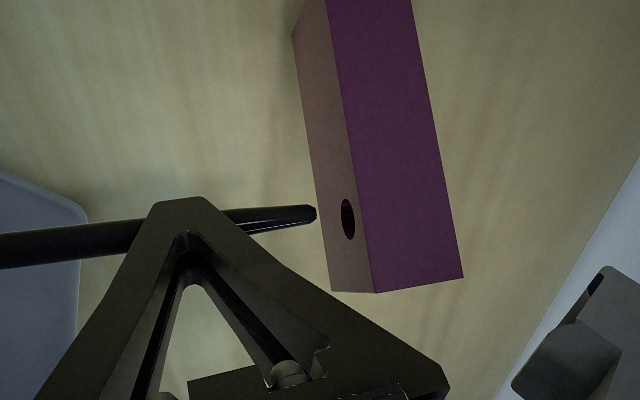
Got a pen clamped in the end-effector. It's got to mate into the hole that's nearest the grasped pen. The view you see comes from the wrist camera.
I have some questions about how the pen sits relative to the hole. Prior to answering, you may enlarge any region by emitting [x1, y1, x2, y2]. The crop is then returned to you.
[230, 130, 390, 290]
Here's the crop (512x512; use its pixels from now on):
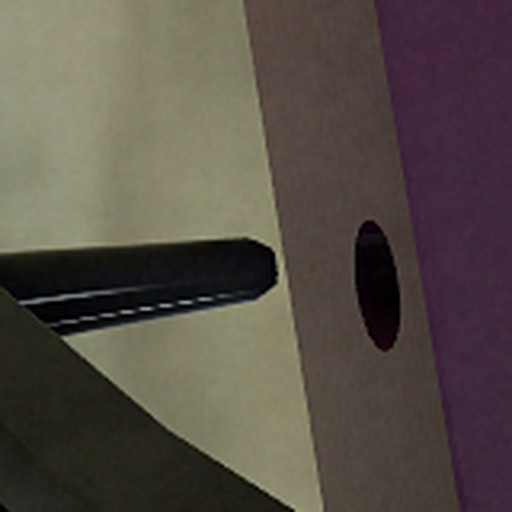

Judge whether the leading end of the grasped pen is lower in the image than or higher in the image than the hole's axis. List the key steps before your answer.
Leading end at x=272, y=266, hole at x=376, y=285
Gap along the axis ≈ 8.2 mm
Pushed straight in, it lands at x=358, y=255
Its miss has a component of 32.5 px up in the image
Scale that way ≈ 11.08 px/mm
Offset = 32.5 / 11.08 = 2.9 mm
=> higher

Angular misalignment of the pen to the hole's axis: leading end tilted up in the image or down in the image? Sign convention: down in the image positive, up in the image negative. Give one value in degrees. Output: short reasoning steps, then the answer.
Leading end at x=272, y=266
10 mm back along its center line: x=163, y=279
If it were straight, that would be at x=164, y=280
The difference has a component of 0.7 px up in the image
At about 11.32 px/mm, that's 0.7 / 11.32 = 0.1 mm
Its rear end leans asin(0.1 / 10) = 1° that way, so its leading end points down in the image
=> 1

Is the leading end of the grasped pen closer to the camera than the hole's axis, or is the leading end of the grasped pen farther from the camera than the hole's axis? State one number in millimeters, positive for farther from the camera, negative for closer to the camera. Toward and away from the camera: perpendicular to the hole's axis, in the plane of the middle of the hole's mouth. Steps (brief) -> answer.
Leading end at x=272, y=266, hole at x=376, y=285
Gap along the axis ≈ 8.2 mm
Pushed straight in, it lands at x=358, y=255
Its miss has a component of 14.1 px farther from the camera
Scale that way ≈ 3.53 px/mm
Offset = 14.1 / 3.53 = 4.0 mm
=> 4.0

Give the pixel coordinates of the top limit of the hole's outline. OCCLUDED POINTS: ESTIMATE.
x=367, y=219

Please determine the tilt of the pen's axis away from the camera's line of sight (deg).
75°
